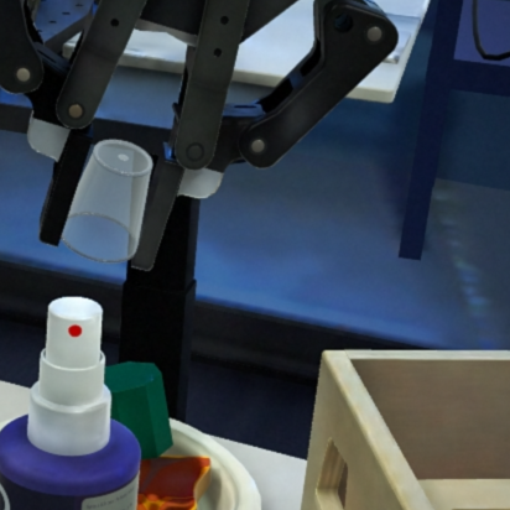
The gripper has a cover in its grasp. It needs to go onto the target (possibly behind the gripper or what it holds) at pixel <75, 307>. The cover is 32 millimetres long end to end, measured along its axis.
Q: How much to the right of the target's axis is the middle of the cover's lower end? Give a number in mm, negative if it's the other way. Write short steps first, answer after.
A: Bottom at (98, 238), target at (75, 307)
Gap along the axis ≈ 25.6 mm
Pushed straight on, it lands at (93, 311)
Its miss has a component of 18.2 px right
Scale that way ≈ 3.07 px/mm
Offset = 18.2 / 3.07 = 5.9 mm
Answer: 5.9
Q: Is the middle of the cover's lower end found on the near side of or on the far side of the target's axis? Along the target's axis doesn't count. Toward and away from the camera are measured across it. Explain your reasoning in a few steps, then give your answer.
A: Bottom at (98, 238), target at (75, 307)
Gap along the axis ≈ 25.6 mm
Pushed straight on, it lands at (93, 311)
Its miss has a component of 3.3 px to the near side
Scale that way ≈ 1.28 px/mm
Offset = 3.3 / 1.28 = 2.6 mm
Answer: Near side
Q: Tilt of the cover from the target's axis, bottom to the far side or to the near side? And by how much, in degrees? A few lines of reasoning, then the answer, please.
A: If it were straight, the cover would be seen about 68° from end-on
It's seen about 56° from end-on
Its tail end leans 68 - 56 = 12° to the near side, so its bottom points to the far side
Answer: 12° to the far side
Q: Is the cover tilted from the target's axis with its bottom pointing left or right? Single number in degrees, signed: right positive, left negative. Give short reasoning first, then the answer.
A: Bottom at (98, 238)
30 mm back along its center line: (122, 160)
If it were straight, that would be at (103, 148)
The difference has a component of 19.0 px right
At about 3.25 px/mm, that's 19.0 / 3.25 = 5.8 mm
Its tail end leans asin(5.8 / 30) = 11° that way, so its bottom points left
Answer: -11
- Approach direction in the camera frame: [-0.07, 0.89, 0.44]
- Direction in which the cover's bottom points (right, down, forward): [-0.27, 0.75, 0.61]
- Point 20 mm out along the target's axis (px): (78, 250)
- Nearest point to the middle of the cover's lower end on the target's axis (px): (79, 234)
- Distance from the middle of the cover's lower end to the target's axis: 6.5 mm
